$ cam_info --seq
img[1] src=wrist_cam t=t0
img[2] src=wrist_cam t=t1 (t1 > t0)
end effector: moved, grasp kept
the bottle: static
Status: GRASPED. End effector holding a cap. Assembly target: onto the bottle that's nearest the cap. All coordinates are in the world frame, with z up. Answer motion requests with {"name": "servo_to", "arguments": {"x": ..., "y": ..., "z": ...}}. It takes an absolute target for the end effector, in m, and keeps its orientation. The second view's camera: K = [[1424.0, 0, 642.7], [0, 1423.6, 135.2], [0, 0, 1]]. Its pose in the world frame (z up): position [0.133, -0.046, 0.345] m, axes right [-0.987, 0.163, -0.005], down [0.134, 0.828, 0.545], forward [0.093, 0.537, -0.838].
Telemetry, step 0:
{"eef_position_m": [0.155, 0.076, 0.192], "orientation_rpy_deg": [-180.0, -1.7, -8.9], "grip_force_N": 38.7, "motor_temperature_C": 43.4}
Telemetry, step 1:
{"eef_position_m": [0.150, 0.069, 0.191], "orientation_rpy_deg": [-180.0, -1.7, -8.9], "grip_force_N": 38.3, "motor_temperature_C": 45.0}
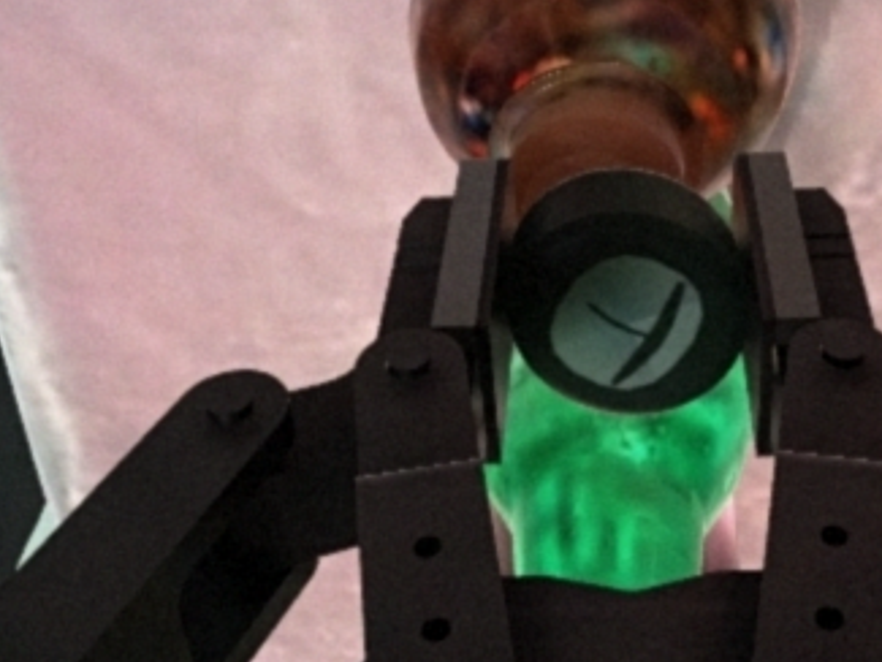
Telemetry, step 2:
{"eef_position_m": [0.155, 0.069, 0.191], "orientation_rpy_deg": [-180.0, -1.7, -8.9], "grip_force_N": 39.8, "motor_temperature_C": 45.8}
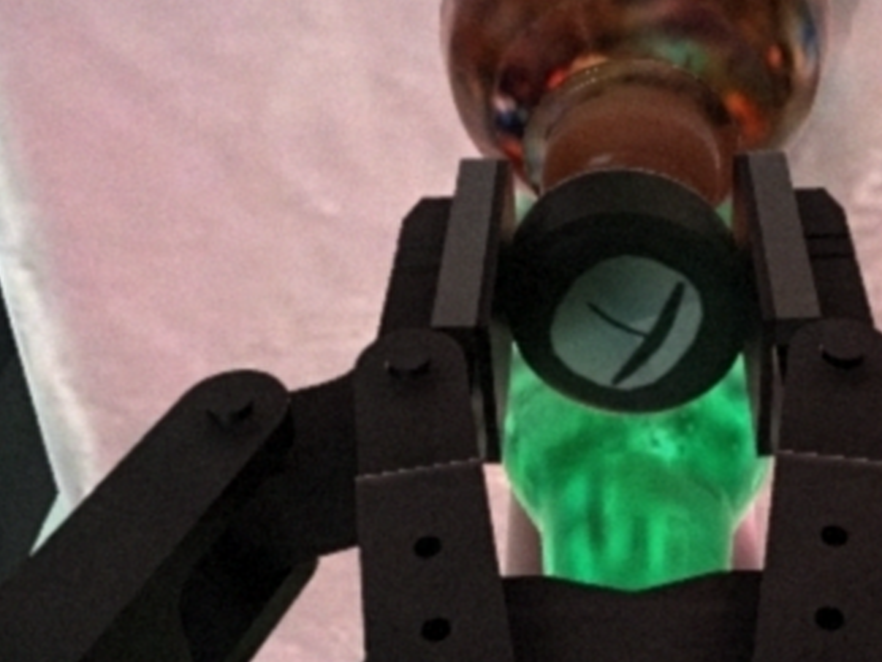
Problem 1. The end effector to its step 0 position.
{"name": "servo_to", "arguments": {"x": 0.155, "y": 0.076, "z": 0.192}}

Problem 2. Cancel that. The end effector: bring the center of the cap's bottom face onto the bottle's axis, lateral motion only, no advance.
{"name": "servo_to", "arguments": {"x": 0.155, "y": 0.069, "z": 0.191}}

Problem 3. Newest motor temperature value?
45.8 C
